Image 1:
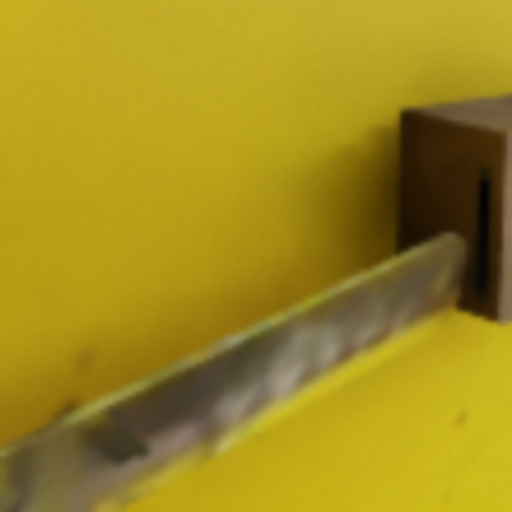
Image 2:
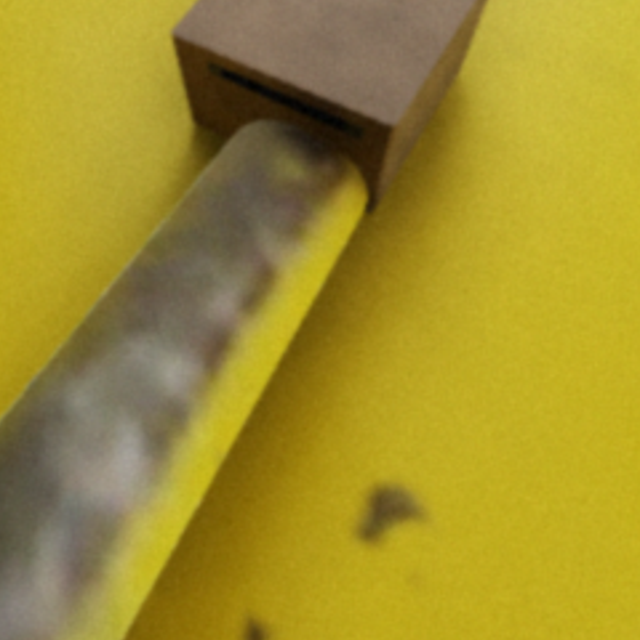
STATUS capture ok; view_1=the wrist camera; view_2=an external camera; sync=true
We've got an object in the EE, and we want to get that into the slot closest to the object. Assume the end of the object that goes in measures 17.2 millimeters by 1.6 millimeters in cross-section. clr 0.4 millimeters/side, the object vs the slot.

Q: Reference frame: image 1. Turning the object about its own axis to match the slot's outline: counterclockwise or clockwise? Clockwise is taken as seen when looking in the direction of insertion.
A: Counterclockwise
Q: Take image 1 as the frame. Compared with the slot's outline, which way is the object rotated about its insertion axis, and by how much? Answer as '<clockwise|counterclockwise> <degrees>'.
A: clockwise 11
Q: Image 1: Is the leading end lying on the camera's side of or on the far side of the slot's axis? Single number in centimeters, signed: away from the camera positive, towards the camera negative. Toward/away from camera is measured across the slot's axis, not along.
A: 0.51
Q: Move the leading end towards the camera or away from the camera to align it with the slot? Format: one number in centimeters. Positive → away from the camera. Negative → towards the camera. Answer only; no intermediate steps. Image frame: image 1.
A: -0.51
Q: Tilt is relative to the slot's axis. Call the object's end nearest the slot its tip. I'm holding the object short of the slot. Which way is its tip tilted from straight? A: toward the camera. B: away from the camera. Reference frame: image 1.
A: B
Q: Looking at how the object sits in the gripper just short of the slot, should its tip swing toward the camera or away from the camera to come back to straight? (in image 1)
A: Its tip should swing 13° toward the camera.
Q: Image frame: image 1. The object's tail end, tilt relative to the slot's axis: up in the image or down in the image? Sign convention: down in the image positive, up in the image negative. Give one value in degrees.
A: 8
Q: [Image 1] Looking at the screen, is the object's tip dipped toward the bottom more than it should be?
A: No
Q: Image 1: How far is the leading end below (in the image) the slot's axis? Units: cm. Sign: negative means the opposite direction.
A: 0.50
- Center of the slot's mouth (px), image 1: (483, 234)
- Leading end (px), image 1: (460, 271)
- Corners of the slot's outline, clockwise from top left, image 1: (479, 178), (490, 181), (486, 289), (476, 286)
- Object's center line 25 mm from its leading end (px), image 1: (372, 317)
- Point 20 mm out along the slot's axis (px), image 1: (389, 255)
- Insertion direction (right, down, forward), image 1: [0.75, -0.14, 0.65]
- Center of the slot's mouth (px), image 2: (278, 97)
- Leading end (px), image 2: (316, 141)
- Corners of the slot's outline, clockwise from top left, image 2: (220, 67), (345, 121), (344, 131), (221, 76)
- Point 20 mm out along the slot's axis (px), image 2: (195, 209)
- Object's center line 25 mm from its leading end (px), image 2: (219, 278)
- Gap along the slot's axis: 0.22 cm
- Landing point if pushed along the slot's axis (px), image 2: (324, 129)
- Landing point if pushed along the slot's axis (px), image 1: (469, 269)
